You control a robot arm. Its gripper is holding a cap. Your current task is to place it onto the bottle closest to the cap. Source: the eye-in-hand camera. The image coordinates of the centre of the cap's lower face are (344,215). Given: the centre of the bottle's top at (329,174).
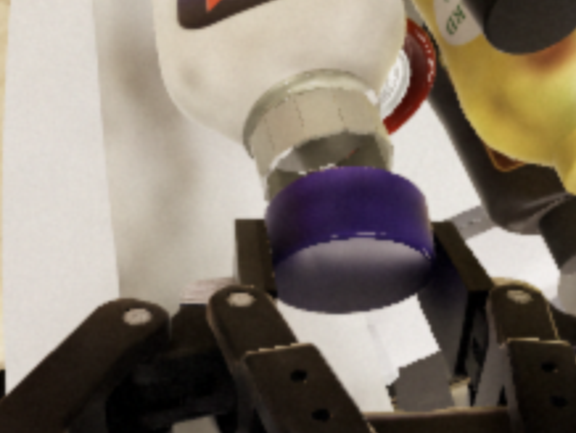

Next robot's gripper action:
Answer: Swing the cap's rear end 11 degrees right, pivoting on its leading end. Shift the cap 4.5 mm to the far side. Then slide it straight on.
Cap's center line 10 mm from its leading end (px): (348,251)
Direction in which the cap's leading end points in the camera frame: [0.00, -0.82, 0.57]
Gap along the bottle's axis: 15.6 mm
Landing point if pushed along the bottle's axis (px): (327,165)
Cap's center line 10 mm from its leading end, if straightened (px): (356,249)
